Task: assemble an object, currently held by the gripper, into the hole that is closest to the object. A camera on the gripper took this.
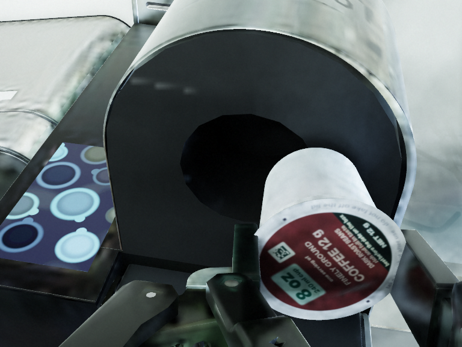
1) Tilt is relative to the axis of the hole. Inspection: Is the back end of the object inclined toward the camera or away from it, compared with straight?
The back end is inclined 8.1° toward the camera.
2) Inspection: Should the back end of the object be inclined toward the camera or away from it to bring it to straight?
The back end should be inclined 8.1° away from the camera.
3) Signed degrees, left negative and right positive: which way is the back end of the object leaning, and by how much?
+7.0°
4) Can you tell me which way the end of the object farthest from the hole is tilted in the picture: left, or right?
Right
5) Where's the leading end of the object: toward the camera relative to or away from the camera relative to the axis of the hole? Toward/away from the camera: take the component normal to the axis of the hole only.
Toward
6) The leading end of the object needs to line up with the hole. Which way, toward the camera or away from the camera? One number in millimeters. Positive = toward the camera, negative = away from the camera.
-2.8
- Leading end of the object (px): (311, 185)
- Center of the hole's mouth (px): (247, 171)
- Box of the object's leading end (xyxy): [265, 145, 357, 221]
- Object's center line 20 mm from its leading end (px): (316, 216)
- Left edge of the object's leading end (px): (265, 181)
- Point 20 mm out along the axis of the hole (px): (239, 205)
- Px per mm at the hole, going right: 2.5
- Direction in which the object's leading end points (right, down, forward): [0.04, -0.53, 0.84]
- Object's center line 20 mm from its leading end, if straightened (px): (308, 221)
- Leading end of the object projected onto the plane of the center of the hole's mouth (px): (312, 176)
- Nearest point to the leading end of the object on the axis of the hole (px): (245, 180)
